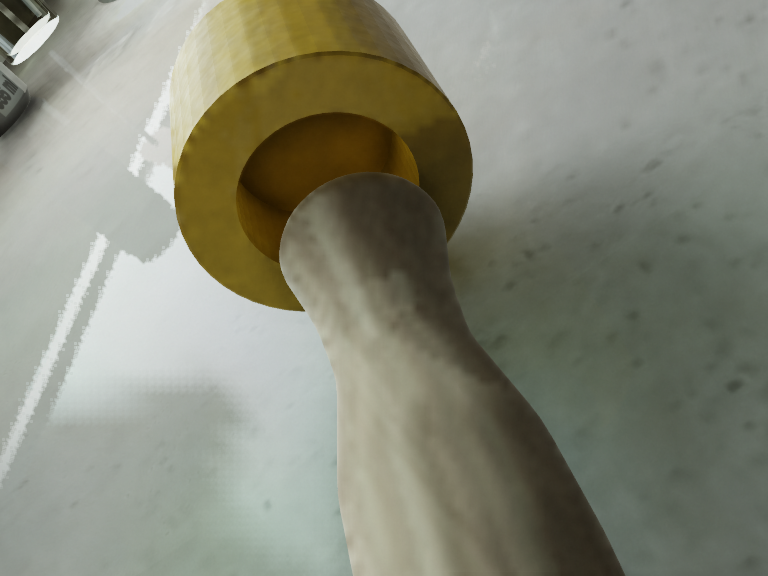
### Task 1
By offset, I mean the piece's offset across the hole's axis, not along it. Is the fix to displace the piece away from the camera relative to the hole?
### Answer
No

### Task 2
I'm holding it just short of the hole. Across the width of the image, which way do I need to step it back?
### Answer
To the left.

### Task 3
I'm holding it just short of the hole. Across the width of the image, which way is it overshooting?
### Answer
To the right.

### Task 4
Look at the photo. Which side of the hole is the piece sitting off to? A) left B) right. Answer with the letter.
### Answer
B

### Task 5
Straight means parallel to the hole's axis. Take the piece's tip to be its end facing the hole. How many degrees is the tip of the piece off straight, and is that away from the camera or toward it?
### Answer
3.8°, toward the camera

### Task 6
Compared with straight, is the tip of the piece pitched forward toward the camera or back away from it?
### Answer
The tip is pitched forward toward the camera.

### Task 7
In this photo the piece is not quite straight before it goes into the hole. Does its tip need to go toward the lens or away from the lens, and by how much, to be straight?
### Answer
Away from the lens, 3.8°
